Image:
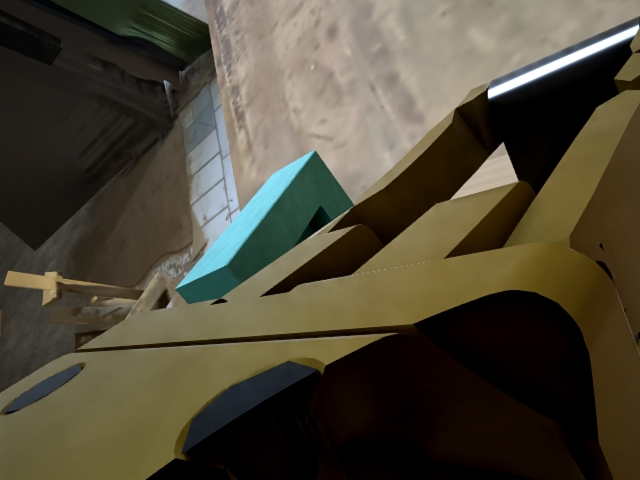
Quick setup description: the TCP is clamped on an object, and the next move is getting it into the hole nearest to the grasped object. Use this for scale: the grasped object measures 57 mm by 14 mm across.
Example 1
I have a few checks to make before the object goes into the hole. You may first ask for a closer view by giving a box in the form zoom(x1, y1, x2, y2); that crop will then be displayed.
zoom(190, 180, 360, 350)
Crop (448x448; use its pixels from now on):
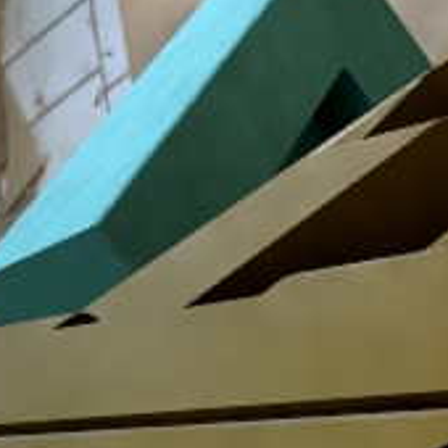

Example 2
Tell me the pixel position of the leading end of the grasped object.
[386, 144]

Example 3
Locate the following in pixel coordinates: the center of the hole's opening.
[318, 167]

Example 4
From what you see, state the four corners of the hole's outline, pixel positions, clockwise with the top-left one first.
[344, 65], [382, 117], [288, 284], [241, 225]

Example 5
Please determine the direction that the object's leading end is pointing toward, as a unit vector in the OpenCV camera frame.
[-0.69, 0.18, 0.70]

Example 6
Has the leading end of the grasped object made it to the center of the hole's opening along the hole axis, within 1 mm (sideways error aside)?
no

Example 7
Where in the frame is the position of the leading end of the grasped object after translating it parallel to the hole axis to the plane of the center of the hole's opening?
[290, 185]

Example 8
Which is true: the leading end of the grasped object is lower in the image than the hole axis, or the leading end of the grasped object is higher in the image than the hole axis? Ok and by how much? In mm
1 mm lower

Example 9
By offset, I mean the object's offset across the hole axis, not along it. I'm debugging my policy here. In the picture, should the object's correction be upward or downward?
Upward

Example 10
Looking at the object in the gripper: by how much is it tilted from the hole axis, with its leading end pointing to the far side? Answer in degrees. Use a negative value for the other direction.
+10

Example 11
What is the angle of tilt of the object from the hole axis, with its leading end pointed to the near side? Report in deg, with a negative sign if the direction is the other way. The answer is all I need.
-10

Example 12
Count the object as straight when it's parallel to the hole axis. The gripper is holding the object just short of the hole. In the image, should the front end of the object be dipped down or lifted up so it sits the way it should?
down

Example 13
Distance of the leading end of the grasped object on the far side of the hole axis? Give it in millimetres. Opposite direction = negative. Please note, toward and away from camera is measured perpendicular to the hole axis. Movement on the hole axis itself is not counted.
-11

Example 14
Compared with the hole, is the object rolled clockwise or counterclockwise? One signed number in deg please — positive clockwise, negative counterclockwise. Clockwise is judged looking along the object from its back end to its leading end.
+13
